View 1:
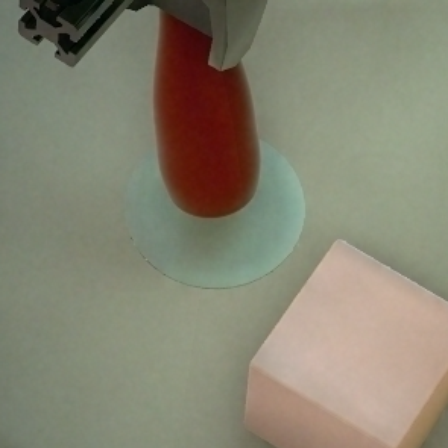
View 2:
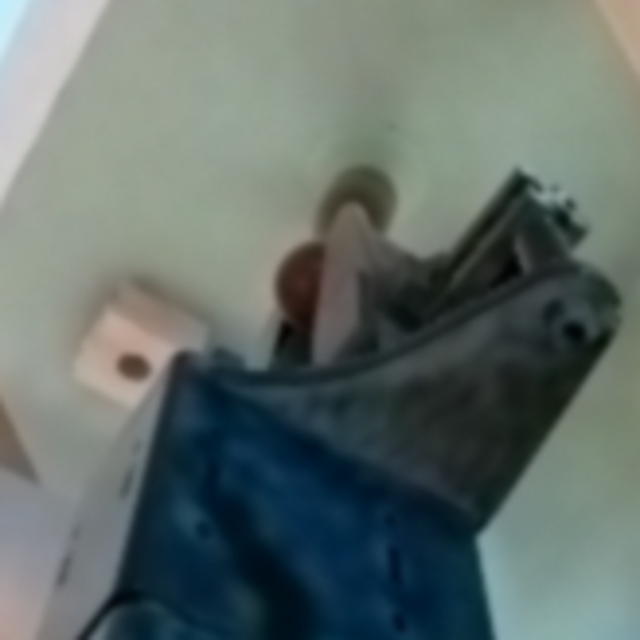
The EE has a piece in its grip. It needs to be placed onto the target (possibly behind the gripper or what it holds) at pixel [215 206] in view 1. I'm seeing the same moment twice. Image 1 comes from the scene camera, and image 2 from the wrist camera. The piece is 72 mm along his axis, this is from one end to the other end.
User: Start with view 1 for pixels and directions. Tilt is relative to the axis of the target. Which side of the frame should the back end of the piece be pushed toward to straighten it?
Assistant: Right

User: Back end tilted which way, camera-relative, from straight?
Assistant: Away from the camera.

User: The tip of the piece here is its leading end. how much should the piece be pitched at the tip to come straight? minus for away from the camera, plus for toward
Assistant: -15°
